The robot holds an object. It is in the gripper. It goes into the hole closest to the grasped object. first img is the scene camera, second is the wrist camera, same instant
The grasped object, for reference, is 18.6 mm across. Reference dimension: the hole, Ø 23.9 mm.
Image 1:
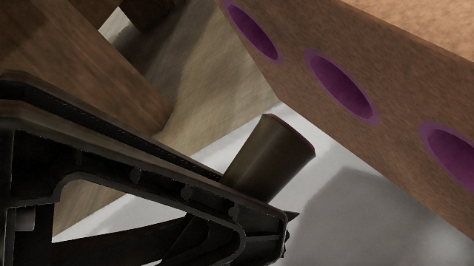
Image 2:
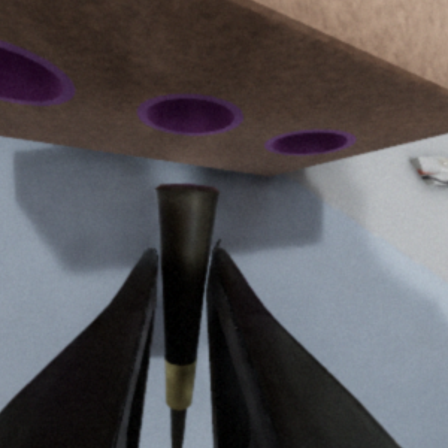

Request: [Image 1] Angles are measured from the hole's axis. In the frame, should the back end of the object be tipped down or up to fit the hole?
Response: up
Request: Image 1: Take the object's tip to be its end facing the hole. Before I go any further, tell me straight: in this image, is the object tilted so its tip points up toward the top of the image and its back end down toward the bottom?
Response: Yes
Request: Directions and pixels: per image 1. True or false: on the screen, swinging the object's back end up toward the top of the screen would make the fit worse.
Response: False
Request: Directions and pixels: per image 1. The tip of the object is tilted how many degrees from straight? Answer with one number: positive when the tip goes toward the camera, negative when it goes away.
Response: +4°
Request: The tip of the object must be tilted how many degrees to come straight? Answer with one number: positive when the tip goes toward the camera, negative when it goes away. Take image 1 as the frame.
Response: -4°
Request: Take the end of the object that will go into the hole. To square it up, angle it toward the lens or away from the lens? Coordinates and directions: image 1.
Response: Away from the lens
